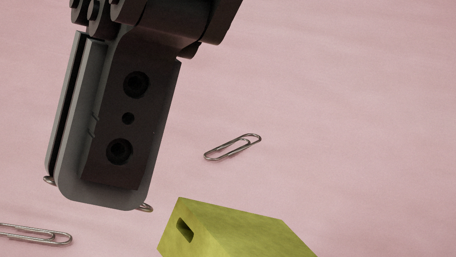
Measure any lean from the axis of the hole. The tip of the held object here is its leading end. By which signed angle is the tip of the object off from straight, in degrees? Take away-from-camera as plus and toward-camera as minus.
-13°

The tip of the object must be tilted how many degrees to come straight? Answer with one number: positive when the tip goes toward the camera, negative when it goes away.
-13°

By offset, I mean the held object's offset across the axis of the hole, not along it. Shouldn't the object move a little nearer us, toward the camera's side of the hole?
Yes

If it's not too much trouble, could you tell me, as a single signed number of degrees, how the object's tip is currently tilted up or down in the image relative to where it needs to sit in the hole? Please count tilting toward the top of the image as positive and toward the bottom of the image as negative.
-3°

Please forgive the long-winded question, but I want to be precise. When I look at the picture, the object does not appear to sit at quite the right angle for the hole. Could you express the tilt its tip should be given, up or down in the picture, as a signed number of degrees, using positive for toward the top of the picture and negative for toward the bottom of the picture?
+3°

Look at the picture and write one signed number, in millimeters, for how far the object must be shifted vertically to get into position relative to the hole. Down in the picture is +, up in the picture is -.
+3.3 mm

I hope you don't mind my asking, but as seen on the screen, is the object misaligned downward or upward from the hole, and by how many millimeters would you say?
Upward, 3.3 mm

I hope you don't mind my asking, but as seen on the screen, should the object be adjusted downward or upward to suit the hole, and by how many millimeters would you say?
Downward, 3.3 mm
